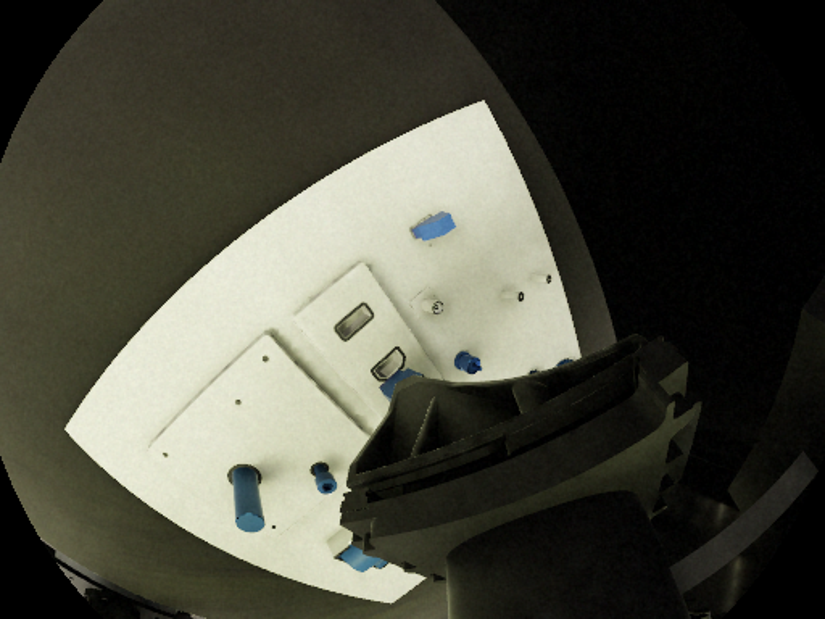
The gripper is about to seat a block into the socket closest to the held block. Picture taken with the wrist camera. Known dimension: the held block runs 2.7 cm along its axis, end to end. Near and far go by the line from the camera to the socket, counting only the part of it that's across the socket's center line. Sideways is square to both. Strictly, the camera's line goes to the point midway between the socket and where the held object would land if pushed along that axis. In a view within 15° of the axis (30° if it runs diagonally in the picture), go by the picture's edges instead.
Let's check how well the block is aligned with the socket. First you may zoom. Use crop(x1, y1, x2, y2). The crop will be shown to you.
crop(300, 280, 470, 450)
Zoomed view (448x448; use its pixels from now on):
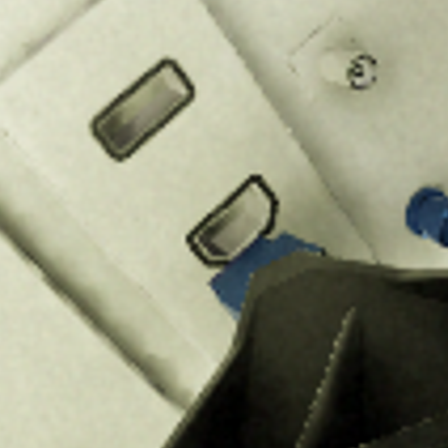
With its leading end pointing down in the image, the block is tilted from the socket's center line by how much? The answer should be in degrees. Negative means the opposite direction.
6
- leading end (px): [242, 270]
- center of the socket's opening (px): [236, 226]
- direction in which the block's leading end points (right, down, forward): [-0.53, -0.05, 0.85]
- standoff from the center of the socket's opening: 7 mm
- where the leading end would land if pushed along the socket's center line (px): [229, 260]
